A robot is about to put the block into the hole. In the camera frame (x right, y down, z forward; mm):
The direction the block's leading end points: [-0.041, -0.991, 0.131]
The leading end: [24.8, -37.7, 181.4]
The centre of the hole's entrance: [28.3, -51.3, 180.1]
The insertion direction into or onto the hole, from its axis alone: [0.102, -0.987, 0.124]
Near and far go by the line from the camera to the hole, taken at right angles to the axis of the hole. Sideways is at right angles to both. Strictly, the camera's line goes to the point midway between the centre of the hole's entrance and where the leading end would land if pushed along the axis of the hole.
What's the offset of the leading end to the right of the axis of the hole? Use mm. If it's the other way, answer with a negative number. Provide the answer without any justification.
-2
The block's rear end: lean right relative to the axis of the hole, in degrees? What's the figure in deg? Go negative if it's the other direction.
8.2
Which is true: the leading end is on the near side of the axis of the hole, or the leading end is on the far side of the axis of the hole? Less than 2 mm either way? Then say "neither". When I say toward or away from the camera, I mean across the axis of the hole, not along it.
far side
